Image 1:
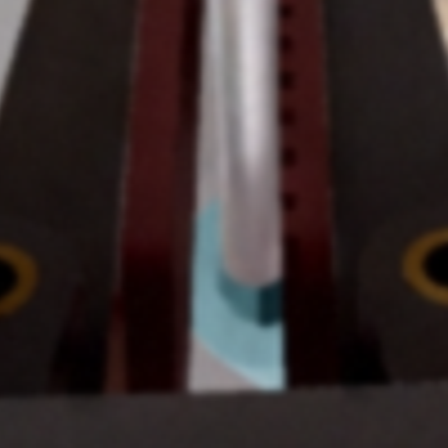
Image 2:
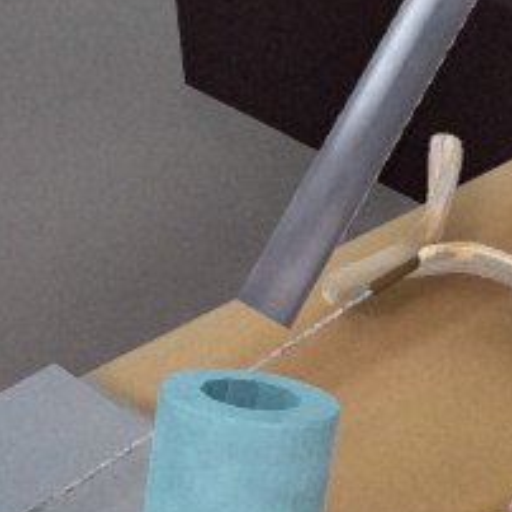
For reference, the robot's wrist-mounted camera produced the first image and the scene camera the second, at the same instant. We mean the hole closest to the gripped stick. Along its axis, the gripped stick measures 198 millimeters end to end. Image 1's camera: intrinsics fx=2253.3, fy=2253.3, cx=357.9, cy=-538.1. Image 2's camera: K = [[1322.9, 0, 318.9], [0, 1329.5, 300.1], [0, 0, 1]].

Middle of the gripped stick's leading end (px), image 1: (255, 258)
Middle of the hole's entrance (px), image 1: (268, 271)
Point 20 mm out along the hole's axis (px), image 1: (234, 238)
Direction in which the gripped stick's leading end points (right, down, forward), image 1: [-0.01, 0.78, 0.63]
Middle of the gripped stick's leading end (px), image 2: (262, 315)
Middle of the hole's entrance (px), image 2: (251, 394)
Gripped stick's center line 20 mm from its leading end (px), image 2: (352, 156)
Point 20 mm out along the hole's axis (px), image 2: (276, 217)
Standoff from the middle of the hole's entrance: 9 mm
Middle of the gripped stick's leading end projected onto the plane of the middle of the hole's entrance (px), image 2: (251, 394)
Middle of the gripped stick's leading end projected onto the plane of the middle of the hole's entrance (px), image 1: (270, 273)

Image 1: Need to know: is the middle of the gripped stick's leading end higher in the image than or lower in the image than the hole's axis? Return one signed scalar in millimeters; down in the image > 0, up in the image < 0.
0

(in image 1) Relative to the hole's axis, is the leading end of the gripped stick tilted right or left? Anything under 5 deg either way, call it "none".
Left

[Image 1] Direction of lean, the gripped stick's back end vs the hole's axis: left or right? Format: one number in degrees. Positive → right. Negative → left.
8

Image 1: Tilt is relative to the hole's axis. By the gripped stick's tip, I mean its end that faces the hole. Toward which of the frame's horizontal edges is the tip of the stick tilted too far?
Toward the bottom edge
